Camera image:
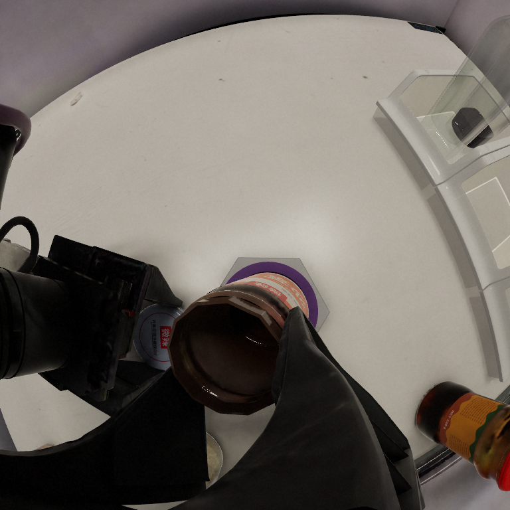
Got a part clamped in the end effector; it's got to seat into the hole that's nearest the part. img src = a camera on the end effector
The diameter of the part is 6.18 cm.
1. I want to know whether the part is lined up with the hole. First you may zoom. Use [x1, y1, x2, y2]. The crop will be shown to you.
[200, 250, 360, 410]
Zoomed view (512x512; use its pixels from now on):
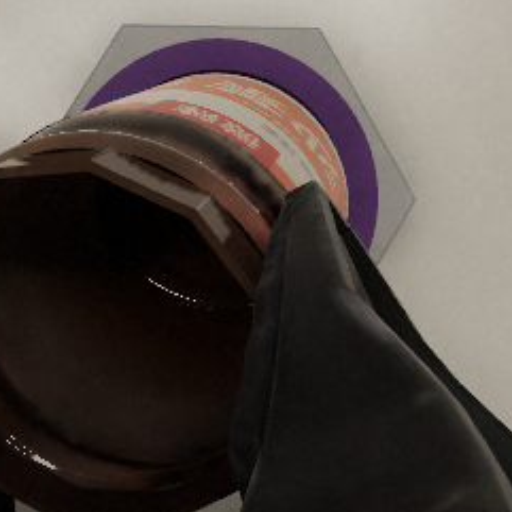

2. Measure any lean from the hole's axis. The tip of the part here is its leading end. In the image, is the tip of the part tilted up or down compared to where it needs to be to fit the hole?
up

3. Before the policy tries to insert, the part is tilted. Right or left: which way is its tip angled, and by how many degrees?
Right, 12 degrees

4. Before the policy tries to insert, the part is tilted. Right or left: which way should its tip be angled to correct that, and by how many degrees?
Left, 12 degrees

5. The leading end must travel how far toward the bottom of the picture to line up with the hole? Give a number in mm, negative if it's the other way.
+0.2

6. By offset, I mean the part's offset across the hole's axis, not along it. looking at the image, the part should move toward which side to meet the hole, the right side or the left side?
the left side

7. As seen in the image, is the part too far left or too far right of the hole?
Too far right

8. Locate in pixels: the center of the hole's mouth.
(217, 198)

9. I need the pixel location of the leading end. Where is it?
(220, 198)

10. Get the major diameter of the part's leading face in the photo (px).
239 px

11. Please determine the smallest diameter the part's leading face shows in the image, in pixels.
227 px

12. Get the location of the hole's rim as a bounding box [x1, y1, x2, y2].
[87, 69, 346, 327]

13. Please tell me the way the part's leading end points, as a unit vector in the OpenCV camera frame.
[0.25, -0.01, 0.97]

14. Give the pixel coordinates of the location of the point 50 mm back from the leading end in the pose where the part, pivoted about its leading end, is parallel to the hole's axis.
(223, 204)

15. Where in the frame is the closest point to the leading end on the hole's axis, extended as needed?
(217, 199)

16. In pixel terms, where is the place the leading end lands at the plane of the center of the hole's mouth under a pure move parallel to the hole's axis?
(220, 198)
